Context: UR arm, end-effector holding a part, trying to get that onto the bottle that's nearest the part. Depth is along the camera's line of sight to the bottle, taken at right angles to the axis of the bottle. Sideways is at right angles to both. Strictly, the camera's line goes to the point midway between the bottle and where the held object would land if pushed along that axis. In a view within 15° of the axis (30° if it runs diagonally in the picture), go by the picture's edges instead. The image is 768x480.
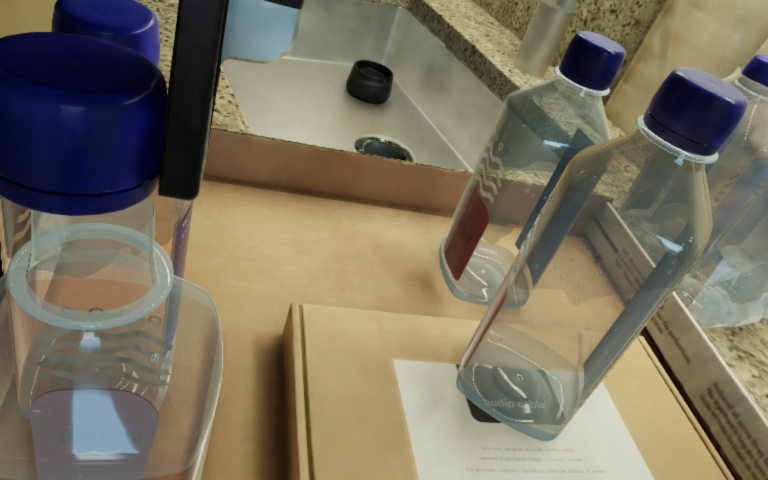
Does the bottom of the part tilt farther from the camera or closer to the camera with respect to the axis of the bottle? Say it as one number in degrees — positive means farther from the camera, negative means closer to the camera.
-4

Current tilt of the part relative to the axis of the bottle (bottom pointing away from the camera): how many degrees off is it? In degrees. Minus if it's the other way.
-4

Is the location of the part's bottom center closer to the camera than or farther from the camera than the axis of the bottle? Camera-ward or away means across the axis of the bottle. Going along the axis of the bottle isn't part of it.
Closer

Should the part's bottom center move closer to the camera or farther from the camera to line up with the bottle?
Farther
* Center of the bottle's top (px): (95, 205)
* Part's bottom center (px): (75, 172)
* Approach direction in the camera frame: [-0.28, 0.76, 0.59]
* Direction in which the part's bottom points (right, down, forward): [-0.28, 0.80, 0.53]
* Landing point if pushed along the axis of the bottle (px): (76, 212)
